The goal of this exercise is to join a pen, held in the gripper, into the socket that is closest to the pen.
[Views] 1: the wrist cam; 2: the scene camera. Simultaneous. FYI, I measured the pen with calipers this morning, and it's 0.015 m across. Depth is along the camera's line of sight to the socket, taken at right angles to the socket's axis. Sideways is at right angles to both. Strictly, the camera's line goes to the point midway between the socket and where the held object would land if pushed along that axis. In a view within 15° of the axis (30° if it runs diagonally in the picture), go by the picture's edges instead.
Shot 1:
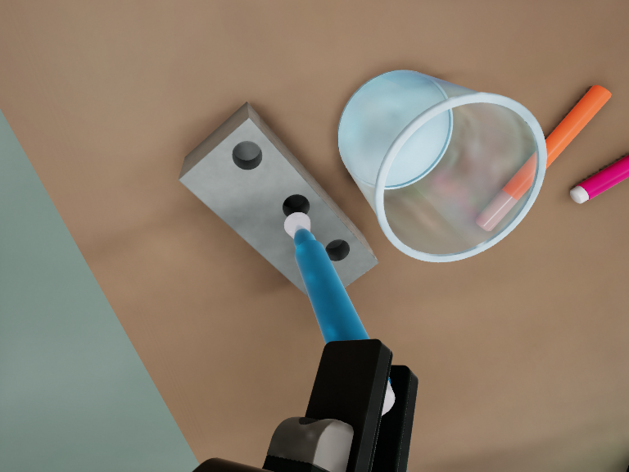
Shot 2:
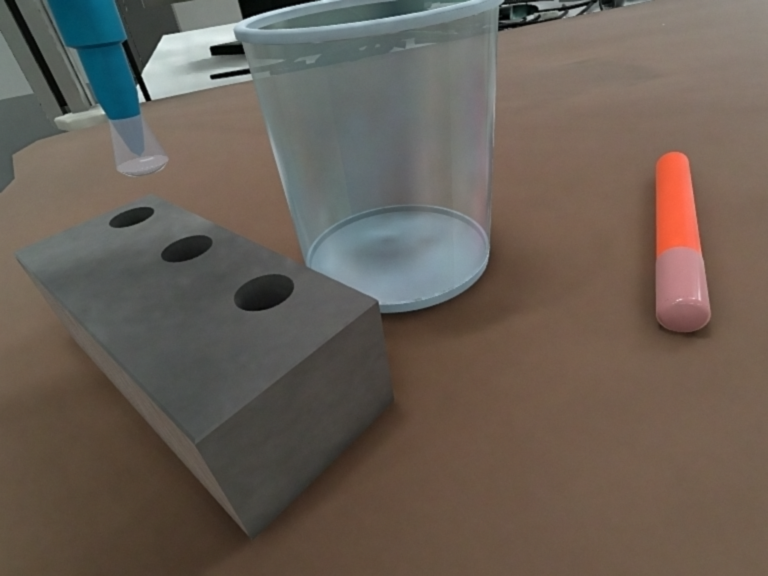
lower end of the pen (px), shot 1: (296, 223)
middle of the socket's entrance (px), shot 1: (296, 207)
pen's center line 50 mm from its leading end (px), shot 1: (316, 269)
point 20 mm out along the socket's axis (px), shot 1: (300, 221)
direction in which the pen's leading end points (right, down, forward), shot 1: [-0.22, -0.45, 0.87]
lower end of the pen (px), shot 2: (145, 169)
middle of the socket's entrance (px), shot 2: (187, 248)
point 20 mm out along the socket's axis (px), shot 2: (163, 193)
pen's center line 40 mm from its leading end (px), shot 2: (88, 20)
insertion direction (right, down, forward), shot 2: [0.12, 0.80, 0.59]
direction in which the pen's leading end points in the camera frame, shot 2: [0.08, 0.83, 0.56]
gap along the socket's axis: 27.3 mm
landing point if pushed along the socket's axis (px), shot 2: (179, 245)
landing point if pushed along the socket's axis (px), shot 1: (290, 202)
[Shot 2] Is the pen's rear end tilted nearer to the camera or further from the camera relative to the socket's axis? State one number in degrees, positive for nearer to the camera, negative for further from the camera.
-1
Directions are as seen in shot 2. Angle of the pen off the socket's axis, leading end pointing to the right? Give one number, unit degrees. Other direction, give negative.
-3
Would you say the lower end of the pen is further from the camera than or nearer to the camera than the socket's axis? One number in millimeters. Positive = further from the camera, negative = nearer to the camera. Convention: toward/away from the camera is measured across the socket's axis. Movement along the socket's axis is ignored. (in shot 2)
4.2
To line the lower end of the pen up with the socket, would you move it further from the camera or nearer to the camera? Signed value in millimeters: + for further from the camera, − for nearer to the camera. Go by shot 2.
-4.2
